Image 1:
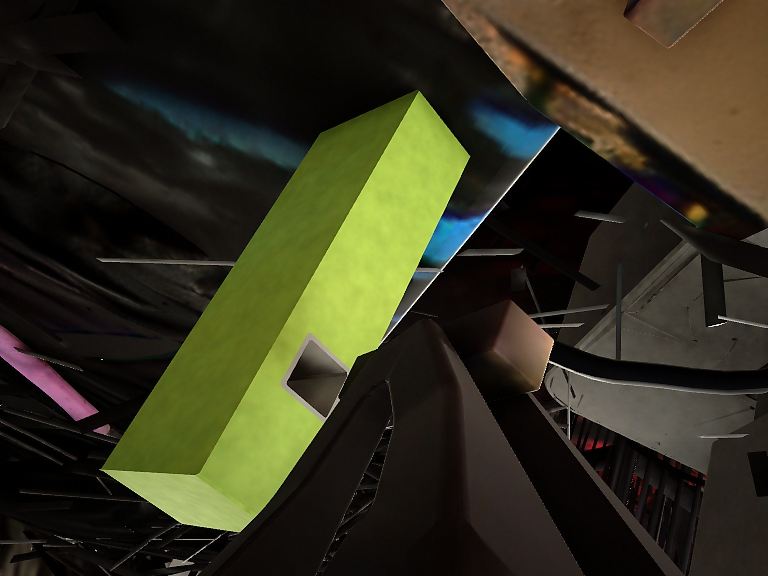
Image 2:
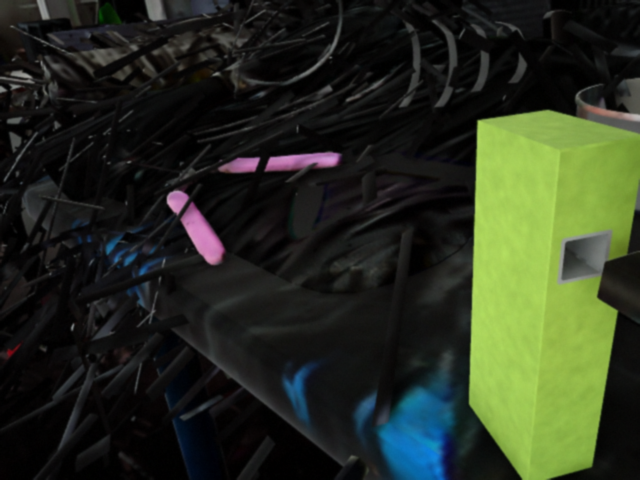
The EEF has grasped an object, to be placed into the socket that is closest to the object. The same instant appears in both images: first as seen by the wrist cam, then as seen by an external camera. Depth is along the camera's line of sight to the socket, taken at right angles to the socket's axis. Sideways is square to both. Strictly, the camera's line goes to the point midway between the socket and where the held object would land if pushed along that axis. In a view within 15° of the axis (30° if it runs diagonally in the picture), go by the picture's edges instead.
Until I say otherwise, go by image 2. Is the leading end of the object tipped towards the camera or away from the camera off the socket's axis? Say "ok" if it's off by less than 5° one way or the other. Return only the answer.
towards

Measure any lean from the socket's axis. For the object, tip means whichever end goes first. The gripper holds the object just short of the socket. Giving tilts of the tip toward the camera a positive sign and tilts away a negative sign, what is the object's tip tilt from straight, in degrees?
+10°

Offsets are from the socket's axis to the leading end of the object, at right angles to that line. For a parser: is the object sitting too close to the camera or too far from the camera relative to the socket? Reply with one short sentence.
It is too close to the camera.

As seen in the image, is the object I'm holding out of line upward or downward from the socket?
upward

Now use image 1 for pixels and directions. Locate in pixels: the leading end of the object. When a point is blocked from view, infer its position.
(367, 392)

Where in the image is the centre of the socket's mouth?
(318, 378)

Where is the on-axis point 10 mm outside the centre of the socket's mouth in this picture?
(350, 375)

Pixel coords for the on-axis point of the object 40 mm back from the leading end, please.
(524, 343)

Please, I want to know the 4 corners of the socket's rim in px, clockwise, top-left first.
(310, 338), (348, 373), (326, 418), (285, 384)

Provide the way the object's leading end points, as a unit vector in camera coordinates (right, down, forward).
[-0.61, 0.29, 0.74]

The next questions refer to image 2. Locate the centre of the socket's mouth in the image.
(584, 257)

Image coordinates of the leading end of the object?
(617, 274)

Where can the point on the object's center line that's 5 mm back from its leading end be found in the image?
(636, 284)

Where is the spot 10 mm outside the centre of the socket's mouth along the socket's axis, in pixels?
(612, 274)

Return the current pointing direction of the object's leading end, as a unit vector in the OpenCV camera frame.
[-0.38, -0.40, 0.83]

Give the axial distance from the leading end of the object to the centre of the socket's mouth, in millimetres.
13.9 mm

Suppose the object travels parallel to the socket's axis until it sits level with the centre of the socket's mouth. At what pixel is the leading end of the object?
(577, 250)

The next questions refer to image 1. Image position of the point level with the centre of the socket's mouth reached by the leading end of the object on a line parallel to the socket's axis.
(320, 395)

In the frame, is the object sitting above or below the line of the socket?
Below

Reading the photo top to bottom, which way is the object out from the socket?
Toward the bottom

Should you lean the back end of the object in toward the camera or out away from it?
away
